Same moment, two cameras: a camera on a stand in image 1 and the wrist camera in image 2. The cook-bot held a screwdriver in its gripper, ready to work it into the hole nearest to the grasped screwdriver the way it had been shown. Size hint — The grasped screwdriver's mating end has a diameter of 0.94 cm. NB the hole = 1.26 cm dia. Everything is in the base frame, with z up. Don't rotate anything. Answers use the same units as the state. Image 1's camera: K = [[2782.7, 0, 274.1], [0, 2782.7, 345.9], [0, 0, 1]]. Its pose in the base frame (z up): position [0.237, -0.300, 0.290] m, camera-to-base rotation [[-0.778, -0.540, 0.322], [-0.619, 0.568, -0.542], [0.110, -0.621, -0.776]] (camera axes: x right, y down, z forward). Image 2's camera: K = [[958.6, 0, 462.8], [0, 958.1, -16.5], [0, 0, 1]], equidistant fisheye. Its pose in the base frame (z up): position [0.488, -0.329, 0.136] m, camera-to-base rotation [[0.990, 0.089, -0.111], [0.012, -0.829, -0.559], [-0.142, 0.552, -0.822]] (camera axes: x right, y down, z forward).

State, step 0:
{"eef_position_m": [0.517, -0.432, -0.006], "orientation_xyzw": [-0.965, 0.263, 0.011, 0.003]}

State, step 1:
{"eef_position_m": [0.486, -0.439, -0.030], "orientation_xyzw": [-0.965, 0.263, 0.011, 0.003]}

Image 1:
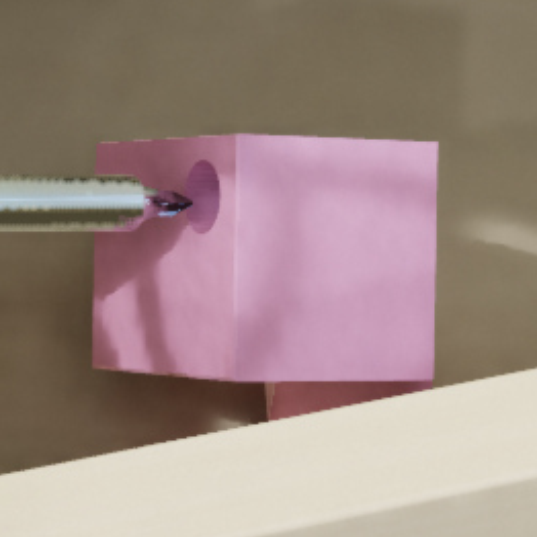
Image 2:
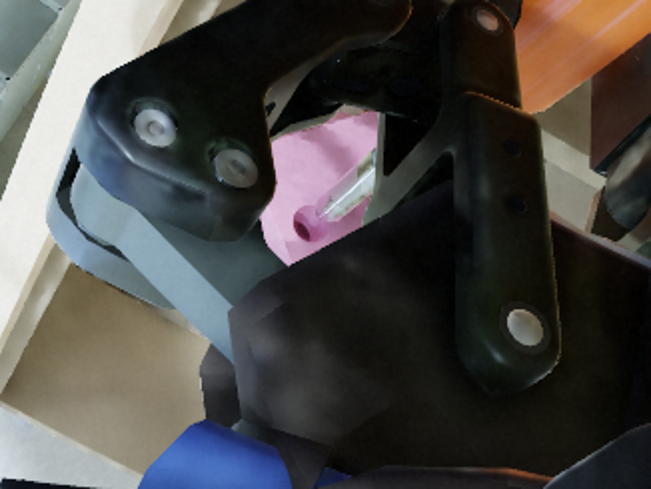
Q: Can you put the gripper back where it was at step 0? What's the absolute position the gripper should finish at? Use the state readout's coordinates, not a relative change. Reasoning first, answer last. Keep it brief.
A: Now at [0.486, -0.439, -0.030]
Move by [0.031, 0.007, 0.024]
x: 0.486 + 0.031 = 0.517
y: -0.439 + 0.007 = -0.432
z: -0.030 + 0.024 = -0.006
Answer: [0.517, -0.432, -0.006]
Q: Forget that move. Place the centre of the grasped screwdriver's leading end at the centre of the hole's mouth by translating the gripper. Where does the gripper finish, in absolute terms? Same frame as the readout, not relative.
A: [0.484, -0.439, -0.028]
